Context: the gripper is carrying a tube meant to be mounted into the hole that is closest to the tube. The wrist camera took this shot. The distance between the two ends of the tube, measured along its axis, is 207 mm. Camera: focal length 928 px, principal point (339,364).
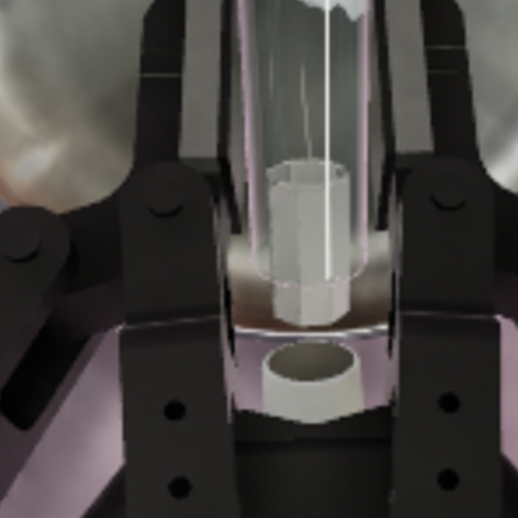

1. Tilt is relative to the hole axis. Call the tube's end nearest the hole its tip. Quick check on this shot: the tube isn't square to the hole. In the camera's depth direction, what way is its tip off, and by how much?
Away from the camera, 5°

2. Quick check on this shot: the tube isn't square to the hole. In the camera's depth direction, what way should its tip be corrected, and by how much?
Toward the camera, 5°

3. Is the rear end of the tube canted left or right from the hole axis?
right

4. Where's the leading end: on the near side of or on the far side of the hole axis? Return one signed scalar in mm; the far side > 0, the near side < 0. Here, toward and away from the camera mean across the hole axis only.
7
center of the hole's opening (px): (311,360)
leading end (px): (310,307)
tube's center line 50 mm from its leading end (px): (304,28)
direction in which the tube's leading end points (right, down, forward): [0.00, 0.84, 0.54]
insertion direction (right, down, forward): [0.03, 0.89, 0.46]
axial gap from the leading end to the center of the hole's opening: 8 mm
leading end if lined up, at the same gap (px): (308,322)
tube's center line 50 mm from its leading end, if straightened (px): (295,23)
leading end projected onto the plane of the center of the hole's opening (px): (312,344)
